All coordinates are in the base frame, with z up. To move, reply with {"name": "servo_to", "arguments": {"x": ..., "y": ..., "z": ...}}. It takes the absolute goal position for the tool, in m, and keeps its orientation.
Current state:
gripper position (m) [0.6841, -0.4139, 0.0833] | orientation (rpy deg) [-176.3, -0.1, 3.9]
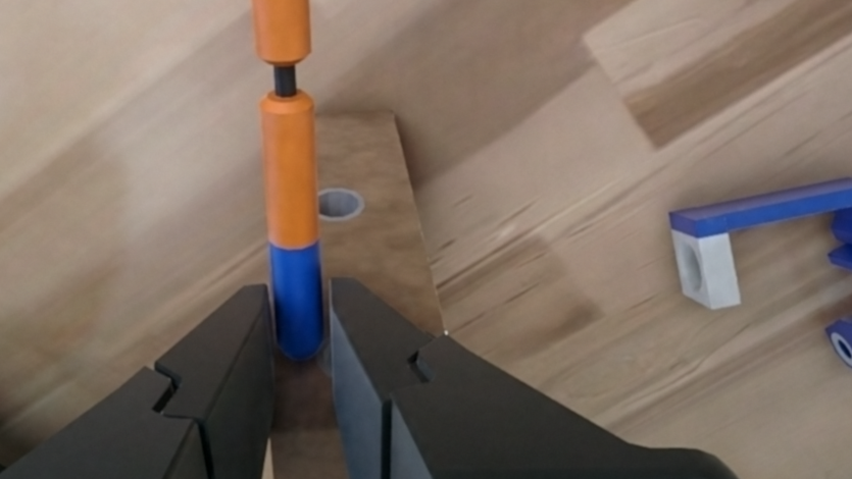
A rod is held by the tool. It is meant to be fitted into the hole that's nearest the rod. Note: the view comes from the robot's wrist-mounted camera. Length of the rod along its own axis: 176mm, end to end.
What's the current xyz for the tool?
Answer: [0.6841, -0.4139, 0.0833]

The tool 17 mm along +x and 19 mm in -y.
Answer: {"name": "servo_to", "arguments": {"x": 0.7011, "y": -0.4329, "z": 0.0833}}
